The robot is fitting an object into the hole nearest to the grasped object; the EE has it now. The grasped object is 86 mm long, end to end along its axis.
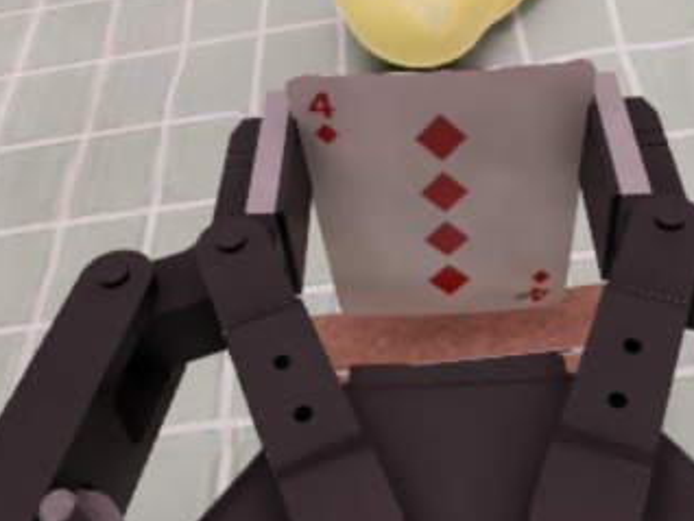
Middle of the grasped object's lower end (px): [452, 311]
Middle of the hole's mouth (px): [461, 365]
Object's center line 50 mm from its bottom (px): [445, 192]
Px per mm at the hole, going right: 3.8
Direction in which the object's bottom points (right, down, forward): [0.07, 0.61, 0.79]
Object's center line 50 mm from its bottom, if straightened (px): [418, 192]
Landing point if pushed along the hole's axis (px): [460, 340]
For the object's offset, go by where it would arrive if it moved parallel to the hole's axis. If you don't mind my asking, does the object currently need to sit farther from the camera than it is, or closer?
closer
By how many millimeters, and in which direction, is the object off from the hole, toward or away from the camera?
7 mm away from the camera
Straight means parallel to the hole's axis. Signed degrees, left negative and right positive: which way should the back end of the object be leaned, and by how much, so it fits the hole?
-6°
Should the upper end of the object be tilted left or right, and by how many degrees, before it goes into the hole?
Left, 6 degrees
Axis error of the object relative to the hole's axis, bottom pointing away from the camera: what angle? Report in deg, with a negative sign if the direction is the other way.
2
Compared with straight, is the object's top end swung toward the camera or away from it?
The top end is swung toward the camera.
